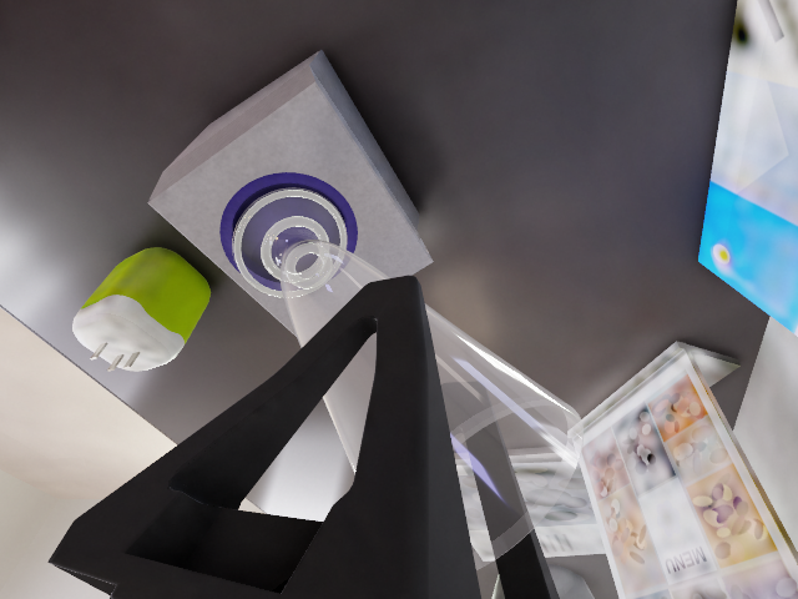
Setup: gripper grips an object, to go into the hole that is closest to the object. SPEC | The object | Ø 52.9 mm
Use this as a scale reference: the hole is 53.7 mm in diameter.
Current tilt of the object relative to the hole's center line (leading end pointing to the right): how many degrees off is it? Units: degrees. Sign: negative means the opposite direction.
-14
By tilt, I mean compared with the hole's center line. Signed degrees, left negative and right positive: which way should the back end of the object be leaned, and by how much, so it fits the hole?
-14°
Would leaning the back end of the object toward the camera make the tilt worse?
Yes
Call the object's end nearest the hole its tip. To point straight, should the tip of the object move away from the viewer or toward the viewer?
toward
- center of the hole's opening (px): (291, 237)
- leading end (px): (292, 245)
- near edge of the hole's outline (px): (286, 183)
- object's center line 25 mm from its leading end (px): (308, 265)
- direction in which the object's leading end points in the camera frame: [-0.46, -0.44, 0.77]
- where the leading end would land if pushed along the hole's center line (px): (291, 236)
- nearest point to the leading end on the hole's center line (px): (292, 245)
